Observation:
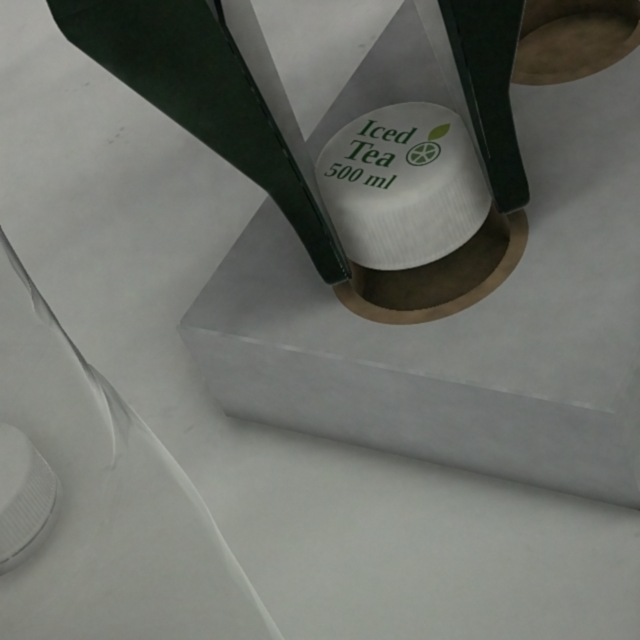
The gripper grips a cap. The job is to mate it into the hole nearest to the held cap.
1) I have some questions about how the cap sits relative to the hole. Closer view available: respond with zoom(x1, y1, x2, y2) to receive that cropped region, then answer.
zoom(260, 30, 610, 380)
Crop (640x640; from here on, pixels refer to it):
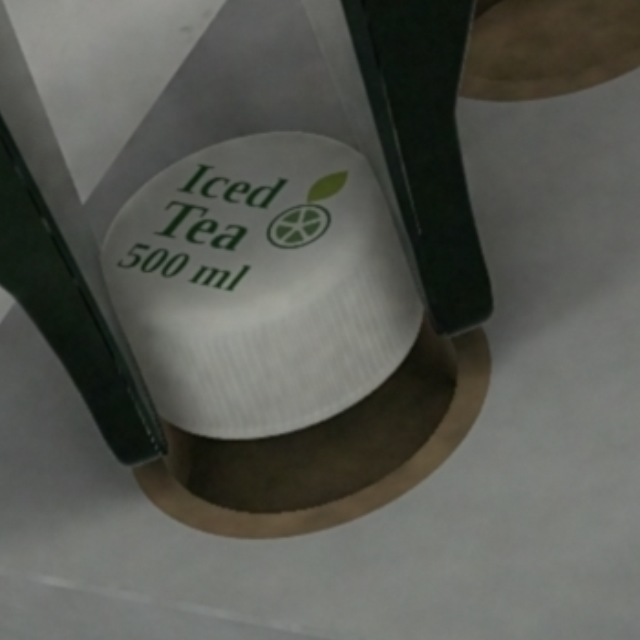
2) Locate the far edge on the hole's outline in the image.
(269, 307)
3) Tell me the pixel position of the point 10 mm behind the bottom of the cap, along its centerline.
(251, 261)
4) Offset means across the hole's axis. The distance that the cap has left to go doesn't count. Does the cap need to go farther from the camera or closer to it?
Closer to the camera, by 7.9 mm.
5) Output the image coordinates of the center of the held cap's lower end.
(279, 334)
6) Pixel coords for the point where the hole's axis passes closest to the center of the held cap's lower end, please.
(299, 380)
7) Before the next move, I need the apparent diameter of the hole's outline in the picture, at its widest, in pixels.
311 px
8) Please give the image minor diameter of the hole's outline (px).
203 px
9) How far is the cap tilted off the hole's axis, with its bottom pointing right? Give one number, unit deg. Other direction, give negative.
-1
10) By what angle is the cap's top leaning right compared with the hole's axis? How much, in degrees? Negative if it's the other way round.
+1
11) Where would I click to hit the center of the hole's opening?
(306, 398)
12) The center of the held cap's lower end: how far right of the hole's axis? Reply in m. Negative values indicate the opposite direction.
-0.0001
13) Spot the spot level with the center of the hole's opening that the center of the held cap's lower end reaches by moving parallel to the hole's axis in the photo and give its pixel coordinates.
(286, 352)
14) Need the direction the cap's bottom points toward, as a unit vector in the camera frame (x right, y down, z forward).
[0.32, 0.68, 0.66]
